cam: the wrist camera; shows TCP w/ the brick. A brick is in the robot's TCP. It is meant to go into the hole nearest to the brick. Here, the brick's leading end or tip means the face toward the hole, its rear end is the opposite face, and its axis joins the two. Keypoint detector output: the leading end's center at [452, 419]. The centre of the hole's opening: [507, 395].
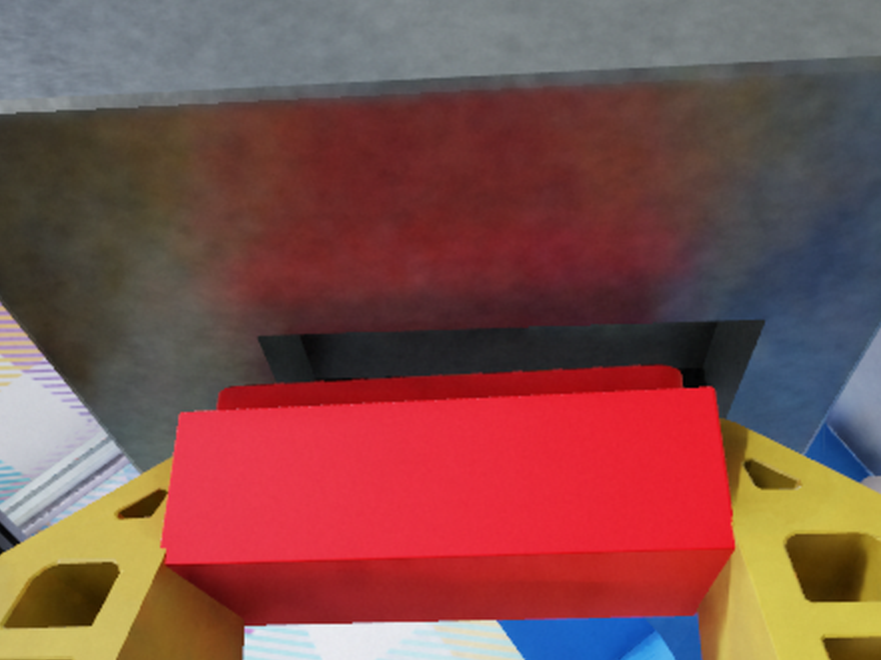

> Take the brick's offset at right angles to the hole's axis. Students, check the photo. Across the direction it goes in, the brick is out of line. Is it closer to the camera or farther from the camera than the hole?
Closer

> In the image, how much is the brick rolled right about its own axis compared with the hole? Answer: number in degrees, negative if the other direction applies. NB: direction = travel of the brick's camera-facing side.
-2

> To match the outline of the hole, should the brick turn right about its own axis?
yes

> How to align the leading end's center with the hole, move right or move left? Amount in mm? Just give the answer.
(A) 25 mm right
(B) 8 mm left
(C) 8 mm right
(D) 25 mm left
C

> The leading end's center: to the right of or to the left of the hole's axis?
left

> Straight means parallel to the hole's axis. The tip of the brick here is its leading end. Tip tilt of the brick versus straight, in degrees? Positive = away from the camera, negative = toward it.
-5°

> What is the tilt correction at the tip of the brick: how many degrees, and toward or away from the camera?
5° away from the camera

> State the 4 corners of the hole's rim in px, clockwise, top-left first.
[256, 335], [766, 319], [715, 444], [307, 454]

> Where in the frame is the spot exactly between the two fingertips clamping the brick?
[456, 445]

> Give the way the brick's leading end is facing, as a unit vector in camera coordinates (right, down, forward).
[0.00, -0.90, 0.43]

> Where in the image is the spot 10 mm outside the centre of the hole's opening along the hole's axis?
[509, 457]

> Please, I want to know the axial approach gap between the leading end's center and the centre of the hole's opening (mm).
6 mm

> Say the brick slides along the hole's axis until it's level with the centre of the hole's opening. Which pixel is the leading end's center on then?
[452, 385]

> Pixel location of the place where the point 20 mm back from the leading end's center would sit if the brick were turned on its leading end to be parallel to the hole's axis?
[451, 557]

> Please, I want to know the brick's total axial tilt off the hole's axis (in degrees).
5°
